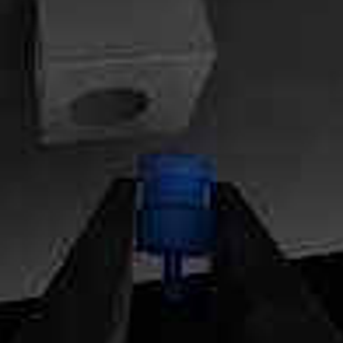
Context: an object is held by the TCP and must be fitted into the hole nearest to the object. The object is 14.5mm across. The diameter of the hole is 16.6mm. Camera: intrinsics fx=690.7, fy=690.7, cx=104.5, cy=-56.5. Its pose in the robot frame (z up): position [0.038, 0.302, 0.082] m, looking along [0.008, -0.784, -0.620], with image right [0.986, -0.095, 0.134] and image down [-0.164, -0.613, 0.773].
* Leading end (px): [173, 162]
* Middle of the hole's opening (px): [107, 107]
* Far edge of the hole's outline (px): [111, 124]
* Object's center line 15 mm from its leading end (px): [172, 252]
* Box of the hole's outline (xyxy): [66, 87, 149, 126]
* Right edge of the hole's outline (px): [149, 100]
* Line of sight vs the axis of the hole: 65°
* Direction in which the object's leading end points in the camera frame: [0.07, -0.86, 0.51]
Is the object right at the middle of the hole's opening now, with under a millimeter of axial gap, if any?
No
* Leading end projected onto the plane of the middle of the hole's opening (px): [159, 90]
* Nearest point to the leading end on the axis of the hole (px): [118, 179]
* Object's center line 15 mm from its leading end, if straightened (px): [191, 249]
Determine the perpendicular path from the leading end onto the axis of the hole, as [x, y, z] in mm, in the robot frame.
[-10.5, -3.9, 0.0]
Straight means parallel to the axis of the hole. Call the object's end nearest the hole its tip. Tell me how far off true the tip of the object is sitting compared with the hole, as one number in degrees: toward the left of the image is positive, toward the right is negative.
-12°
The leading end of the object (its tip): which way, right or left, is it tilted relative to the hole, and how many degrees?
Right, 12°
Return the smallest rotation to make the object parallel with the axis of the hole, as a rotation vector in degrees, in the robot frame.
[-7, 12, 0]
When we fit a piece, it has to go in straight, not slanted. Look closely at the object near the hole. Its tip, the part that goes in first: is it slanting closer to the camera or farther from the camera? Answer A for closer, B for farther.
A
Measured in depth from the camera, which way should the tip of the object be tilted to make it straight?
Away from the camera
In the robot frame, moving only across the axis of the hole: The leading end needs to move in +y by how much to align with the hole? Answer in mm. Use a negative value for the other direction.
-3.9
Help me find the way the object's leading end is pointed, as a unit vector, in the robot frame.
[0.21, 0.12, -0.97]
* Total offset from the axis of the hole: 11.2 mm
